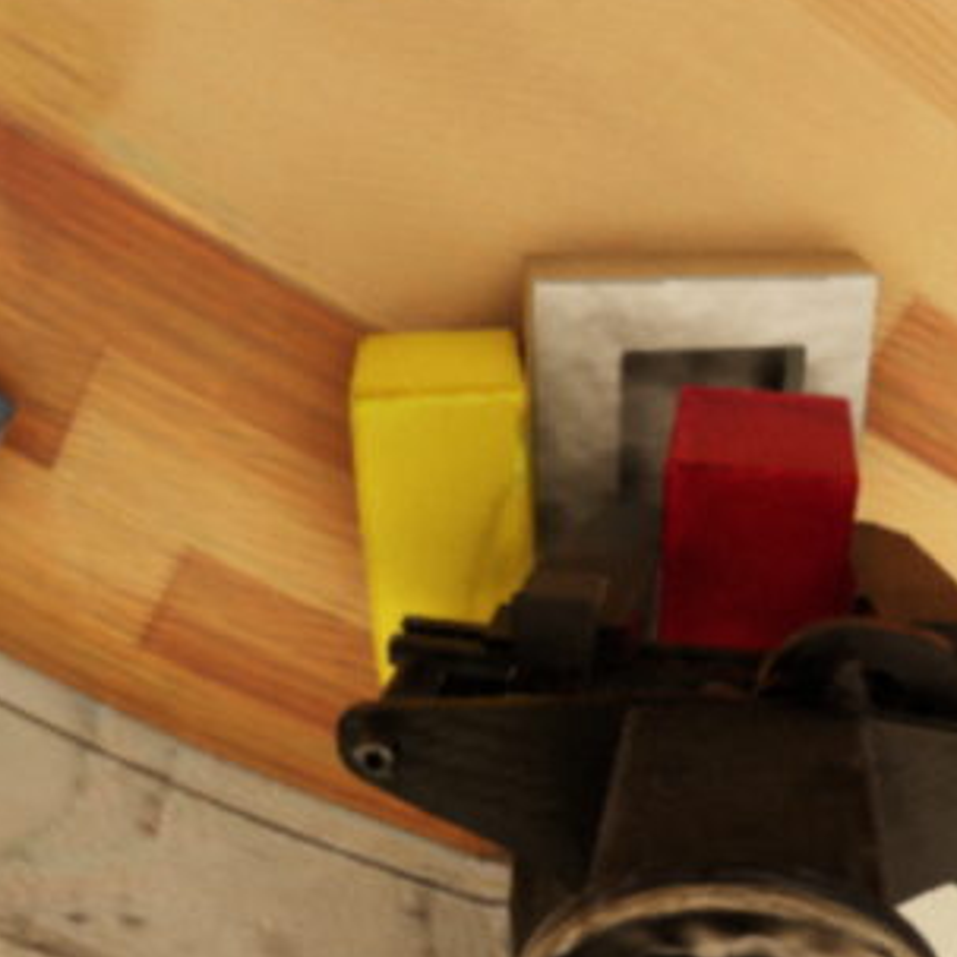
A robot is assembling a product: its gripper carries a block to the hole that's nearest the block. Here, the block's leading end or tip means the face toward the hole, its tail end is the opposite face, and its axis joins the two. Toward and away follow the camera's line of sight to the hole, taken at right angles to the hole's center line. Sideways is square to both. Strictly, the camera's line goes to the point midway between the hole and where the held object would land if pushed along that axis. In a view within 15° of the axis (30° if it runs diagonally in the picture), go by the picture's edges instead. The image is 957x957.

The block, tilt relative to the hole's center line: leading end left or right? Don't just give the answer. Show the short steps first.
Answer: Leading end at [751, 542]
20 mm back along its center line: [748, 604]
If it were straight, that would be at [781, 602]
The difference has a component of 30.7 px left
At about 6.02 px/mm, that's 30.7 / 6.02 = 5.1 mm
Its tail end leans asin(5.1 / 20) = 15° that way, so its leading end points right
=> Right

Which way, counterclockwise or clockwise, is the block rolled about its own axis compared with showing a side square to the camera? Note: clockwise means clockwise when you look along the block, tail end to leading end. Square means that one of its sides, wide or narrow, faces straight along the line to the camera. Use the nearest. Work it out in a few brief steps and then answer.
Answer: Across its leading end, its midline runs from [671, 535] to [831, 548]
Square to the camera, that would run from [671, 538] to [831, 545]
So it's rolled about 2° clockwise
=> Clockwise

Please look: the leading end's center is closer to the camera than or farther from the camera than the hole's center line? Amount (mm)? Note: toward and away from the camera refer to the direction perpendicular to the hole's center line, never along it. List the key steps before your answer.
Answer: Leading end at [751, 542], hole at [706, 511]
Gap along the axis ≈ 9.5 mm
Pushed straight in, it lands at [738, 516]
Its miss has a component of 18.3 px farther from the camera
Scale that way ≈ 4.48 px/mm
Offset = 18.3 / 4.48 = 4.1 mm
=> Farther, 4.1 mm

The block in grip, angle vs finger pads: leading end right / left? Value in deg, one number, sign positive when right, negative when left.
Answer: 0
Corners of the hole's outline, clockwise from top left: [620, 351], [807, 344], [778, 645], [614, 660]
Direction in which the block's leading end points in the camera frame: [0.08, -0.37, 0.93]
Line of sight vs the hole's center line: 32°
